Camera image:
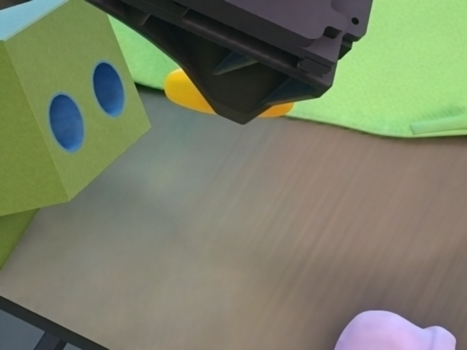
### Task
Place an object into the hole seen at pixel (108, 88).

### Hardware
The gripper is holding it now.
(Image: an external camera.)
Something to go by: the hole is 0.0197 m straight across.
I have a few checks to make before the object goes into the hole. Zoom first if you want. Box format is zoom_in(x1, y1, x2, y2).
zoom_in(40, 20, 210, 190)
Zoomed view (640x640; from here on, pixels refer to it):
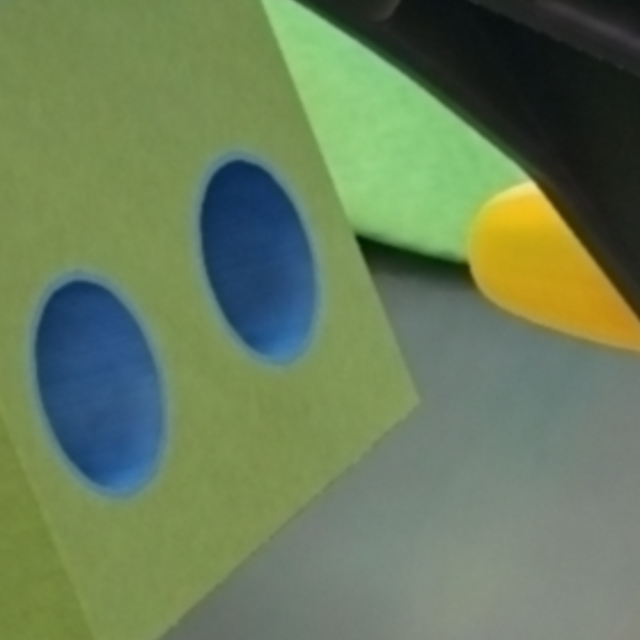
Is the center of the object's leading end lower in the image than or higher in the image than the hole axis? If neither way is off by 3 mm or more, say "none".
lower
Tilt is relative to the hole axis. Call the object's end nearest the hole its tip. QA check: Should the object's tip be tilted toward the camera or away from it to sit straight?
The tip should be tilted 4° away from the camera.
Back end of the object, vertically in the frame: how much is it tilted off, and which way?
16°, down
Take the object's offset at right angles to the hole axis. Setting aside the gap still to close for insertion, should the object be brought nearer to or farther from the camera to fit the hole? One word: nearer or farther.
nearer
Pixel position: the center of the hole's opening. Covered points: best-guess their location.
(258, 258)
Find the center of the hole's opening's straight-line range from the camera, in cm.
51.2 cm
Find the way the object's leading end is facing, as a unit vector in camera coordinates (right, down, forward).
[-0.93, -0.08, 0.35]
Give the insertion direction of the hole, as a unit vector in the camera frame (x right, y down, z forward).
[-0.87, 0.18, 0.46]
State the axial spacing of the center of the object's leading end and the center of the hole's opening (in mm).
17.3 mm
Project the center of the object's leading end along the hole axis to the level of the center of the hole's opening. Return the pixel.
(328, 283)
